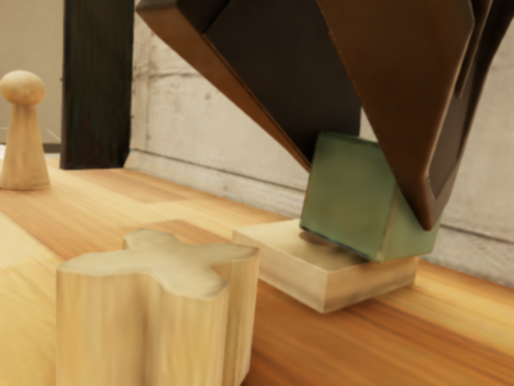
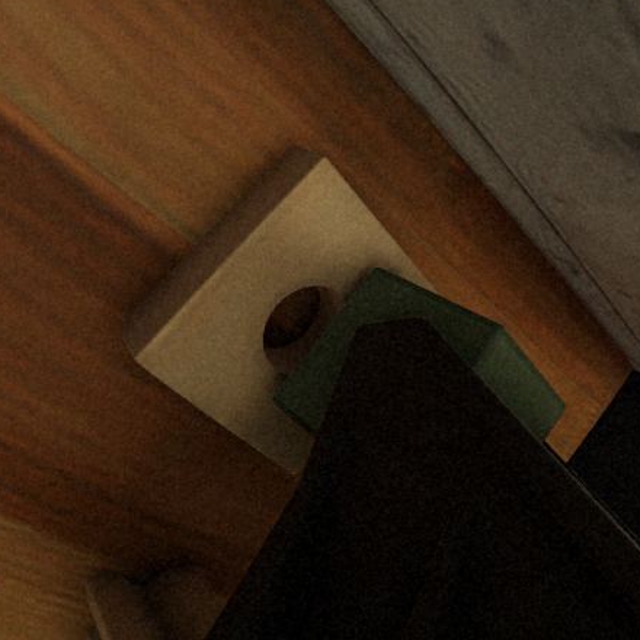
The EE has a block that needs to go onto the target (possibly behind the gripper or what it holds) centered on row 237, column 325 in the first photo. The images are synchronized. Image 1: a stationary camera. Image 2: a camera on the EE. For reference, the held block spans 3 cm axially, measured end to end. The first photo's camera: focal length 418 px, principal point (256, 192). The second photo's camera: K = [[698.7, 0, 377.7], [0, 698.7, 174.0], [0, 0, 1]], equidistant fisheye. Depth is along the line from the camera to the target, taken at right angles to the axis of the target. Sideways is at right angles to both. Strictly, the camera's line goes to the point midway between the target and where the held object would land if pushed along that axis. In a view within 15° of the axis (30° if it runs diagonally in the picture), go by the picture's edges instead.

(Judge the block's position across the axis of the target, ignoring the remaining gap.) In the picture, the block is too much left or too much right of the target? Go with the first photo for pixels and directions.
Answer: Too much right
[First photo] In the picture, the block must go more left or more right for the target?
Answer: More left
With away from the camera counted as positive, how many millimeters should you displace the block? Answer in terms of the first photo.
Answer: 6.6 mm
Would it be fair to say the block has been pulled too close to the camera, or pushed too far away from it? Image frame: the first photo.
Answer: pulled
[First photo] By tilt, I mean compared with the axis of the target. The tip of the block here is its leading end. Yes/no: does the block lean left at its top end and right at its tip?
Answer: no
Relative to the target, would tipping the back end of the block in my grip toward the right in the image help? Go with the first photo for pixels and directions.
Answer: No
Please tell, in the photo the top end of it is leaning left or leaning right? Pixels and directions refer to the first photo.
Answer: right
